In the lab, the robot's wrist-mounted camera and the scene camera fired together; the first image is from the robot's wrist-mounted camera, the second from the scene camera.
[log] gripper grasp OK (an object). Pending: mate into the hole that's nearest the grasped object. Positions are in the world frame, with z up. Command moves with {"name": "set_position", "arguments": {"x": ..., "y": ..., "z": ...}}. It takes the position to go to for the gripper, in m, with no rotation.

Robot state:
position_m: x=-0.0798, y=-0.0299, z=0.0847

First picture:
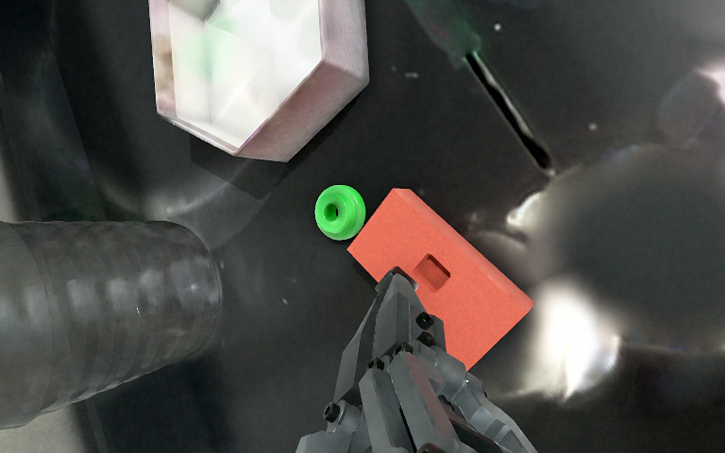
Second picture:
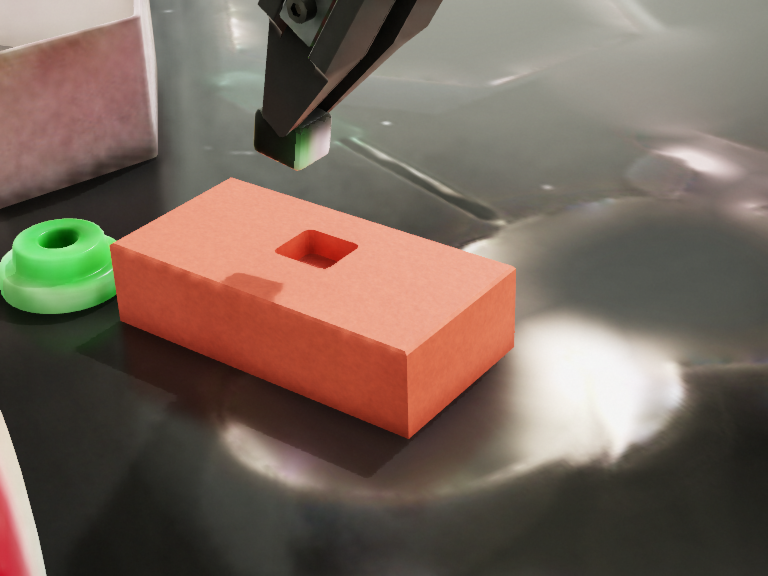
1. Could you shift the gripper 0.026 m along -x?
{"name": "set_position", "arguments": {"x": -0.1058, "y": -0.0299, "z": 0.0847}}
